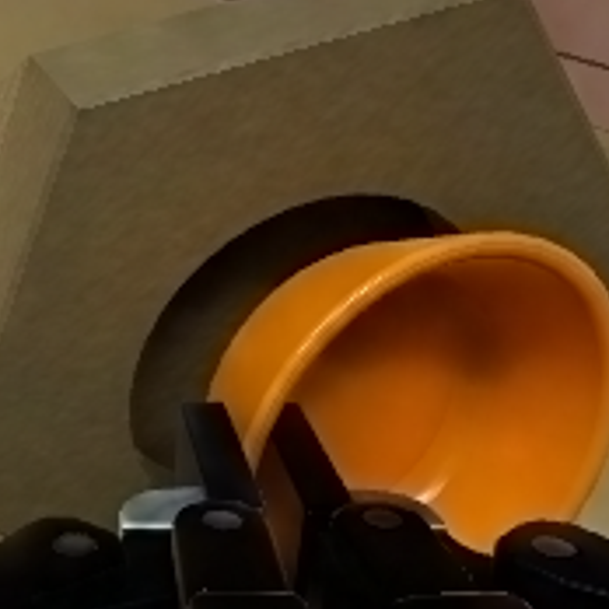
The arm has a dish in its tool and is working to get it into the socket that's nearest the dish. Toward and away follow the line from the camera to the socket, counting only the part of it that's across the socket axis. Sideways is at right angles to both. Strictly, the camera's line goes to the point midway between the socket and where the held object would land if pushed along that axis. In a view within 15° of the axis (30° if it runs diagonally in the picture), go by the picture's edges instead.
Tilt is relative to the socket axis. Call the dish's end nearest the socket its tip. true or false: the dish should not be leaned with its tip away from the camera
true
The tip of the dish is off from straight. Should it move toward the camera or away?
toward
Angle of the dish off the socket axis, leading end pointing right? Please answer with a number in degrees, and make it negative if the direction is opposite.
-10
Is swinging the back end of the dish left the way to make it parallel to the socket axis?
Yes
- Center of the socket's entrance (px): (313, 378)
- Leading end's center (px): (340, 400)
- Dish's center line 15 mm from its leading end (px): (392, 434)
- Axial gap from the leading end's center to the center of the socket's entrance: 6.2 mm
